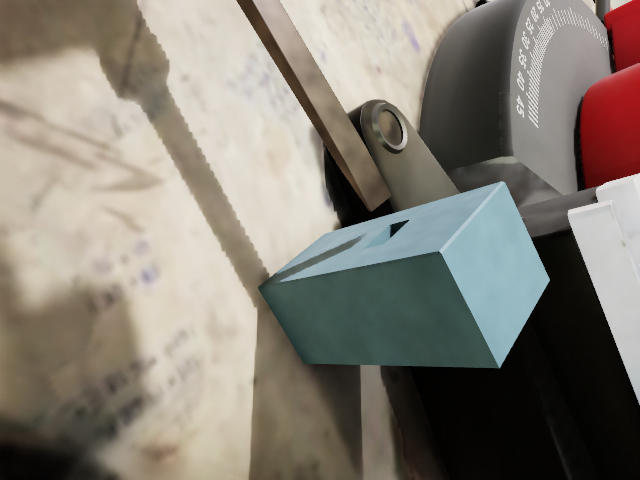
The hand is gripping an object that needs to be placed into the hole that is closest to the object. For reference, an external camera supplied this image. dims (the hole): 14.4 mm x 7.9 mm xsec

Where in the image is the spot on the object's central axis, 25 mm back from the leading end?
(336, 129)
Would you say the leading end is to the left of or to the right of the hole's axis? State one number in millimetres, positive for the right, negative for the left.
2
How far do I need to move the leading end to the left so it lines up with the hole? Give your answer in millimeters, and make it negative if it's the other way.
2
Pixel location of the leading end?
(381, 203)
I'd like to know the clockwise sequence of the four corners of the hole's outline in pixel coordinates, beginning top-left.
(363, 249), (389, 224), (410, 219), (384, 244)
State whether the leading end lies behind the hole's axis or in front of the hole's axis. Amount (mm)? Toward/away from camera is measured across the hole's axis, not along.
7 mm behind
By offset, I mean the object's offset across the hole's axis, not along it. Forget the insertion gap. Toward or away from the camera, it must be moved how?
Toward the camera
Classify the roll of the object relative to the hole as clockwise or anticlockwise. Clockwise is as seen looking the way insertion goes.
Clockwise
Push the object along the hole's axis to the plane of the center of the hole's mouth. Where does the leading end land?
(391, 224)
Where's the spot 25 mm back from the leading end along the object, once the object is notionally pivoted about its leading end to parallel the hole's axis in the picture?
(340, 126)
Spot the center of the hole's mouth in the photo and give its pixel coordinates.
(387, 233)
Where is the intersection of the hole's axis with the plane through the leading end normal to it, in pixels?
(375, 212)
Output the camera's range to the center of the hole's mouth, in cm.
13.7 cm
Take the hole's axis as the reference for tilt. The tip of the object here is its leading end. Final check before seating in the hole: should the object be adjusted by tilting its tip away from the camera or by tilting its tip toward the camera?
It should be adjusted by tilting its tip 3° away from the camera.
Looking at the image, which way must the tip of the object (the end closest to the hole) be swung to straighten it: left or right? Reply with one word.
left
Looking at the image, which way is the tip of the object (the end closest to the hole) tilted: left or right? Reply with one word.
right
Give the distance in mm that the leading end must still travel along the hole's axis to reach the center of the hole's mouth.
7 mm
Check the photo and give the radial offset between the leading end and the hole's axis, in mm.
8
